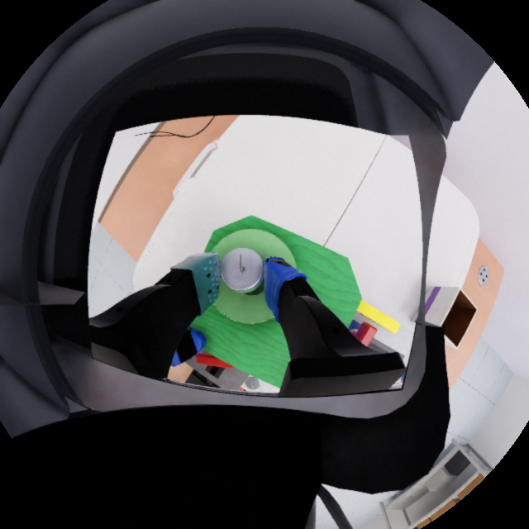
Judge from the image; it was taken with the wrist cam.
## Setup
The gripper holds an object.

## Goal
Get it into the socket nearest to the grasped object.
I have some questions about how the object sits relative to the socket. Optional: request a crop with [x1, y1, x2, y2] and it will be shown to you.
[200, 230, 300, 330]
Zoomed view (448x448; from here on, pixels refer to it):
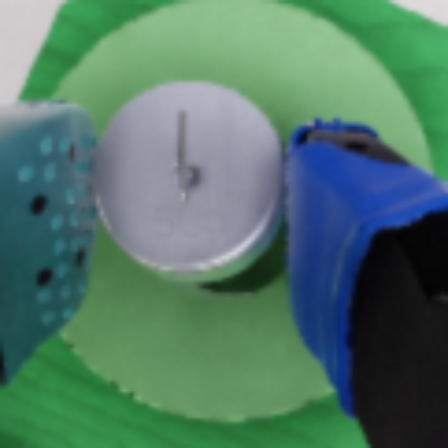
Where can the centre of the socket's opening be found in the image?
(217, 207)
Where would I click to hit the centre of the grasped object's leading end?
(197, 195)
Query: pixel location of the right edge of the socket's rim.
(309, 207)
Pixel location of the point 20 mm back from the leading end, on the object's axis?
(182, 165)
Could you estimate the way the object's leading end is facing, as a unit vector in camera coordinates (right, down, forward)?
[-0.01, 0.22, 0.98]
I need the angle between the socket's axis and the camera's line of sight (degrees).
12 degrees
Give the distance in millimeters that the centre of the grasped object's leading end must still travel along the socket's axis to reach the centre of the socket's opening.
Can't tell exactly from nearly end-on: probably 4 to 20 mm. A look from the side would settle it.
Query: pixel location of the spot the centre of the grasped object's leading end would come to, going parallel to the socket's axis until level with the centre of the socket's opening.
(222, 198)
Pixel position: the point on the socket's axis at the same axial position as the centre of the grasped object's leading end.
(191, 205)
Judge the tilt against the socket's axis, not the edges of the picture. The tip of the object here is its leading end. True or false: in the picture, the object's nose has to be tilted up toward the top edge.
True
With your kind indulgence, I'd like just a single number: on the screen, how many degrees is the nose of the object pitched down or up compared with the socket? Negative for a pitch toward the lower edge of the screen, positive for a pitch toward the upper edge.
-8°
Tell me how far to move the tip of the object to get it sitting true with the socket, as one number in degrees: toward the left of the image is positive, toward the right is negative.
-9°
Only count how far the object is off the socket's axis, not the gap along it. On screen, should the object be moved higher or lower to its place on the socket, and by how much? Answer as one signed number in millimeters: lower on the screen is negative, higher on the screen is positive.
-1 mm
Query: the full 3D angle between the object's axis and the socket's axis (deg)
12 degrees
